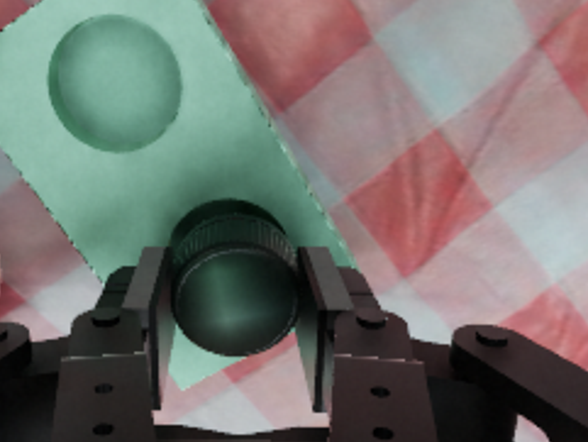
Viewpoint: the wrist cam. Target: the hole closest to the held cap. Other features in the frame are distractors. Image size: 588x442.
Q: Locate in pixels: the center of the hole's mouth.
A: (228, 258)

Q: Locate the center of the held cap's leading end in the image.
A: (235, 269)

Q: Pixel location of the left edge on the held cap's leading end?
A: (174, 270)

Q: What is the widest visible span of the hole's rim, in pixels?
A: 124 px

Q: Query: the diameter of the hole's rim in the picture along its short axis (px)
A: 114 px

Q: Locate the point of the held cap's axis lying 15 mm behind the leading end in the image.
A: (235, 299)

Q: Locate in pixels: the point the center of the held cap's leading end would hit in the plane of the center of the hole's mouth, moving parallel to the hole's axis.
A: (235, 265)

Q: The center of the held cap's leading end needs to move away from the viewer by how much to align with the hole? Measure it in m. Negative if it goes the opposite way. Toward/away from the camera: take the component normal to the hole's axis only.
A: -0.0019

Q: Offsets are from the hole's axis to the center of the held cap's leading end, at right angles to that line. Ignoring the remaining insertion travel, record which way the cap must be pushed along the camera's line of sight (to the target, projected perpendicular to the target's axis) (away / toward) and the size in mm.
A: Toward, 1.9 mm
